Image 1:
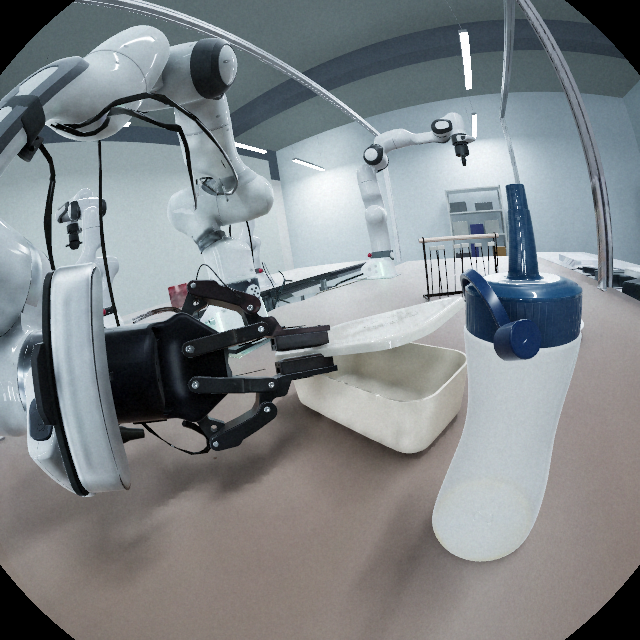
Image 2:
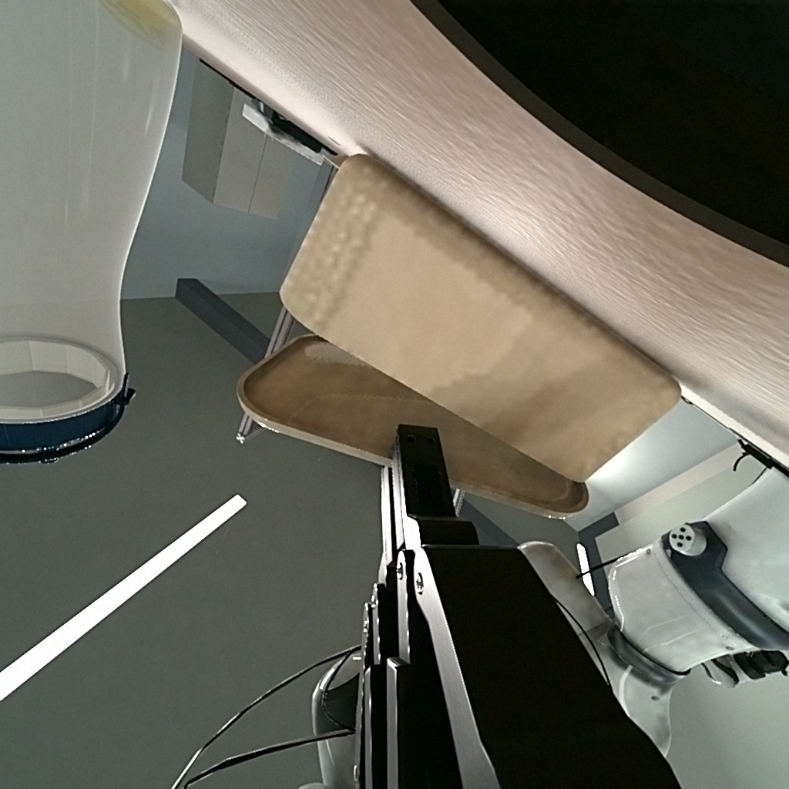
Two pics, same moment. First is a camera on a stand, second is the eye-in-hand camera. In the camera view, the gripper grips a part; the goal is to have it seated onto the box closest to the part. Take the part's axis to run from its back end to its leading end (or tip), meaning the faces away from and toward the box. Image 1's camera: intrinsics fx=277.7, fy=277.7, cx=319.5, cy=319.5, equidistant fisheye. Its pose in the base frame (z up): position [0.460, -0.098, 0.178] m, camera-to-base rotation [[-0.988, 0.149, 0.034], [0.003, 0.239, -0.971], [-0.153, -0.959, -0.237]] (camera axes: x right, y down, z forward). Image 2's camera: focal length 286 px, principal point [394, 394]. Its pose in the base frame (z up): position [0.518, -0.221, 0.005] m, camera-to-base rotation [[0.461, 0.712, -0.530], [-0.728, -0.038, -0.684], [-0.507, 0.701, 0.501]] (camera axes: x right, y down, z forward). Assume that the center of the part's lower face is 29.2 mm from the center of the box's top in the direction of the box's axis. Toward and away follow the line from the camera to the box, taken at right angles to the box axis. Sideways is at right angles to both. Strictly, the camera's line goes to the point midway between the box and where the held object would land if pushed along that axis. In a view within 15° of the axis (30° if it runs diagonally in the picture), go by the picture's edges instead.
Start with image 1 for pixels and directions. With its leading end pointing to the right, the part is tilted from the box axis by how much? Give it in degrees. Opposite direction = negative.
12.3
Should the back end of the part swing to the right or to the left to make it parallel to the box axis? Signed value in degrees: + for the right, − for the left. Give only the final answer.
12.3
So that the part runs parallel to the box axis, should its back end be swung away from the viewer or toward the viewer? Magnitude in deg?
8.4° toward
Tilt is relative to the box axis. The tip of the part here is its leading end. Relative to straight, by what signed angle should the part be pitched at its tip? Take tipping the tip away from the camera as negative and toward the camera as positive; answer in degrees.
-8.4°
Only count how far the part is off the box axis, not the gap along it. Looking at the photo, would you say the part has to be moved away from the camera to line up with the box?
Yes
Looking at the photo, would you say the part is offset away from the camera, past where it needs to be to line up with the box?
No
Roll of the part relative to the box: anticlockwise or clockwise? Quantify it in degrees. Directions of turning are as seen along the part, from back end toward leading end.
2.8° anticlockwise
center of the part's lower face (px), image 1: [361, 334]
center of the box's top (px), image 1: [370, 357]
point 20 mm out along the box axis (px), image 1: [368, 339]
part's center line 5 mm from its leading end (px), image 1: [360, 329]
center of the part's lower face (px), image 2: [420, 400]
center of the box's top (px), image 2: [448, 361]
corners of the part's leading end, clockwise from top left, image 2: [204, 399], [309, 326], [537, 401], [614, 530]
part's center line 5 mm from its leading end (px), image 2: [418, 406]
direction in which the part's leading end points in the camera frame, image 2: [0.28, -0.82, -0.50]
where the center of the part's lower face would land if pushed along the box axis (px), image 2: [447, 367]
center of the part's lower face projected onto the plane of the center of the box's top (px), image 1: [364, 360]
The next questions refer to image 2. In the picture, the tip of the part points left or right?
left
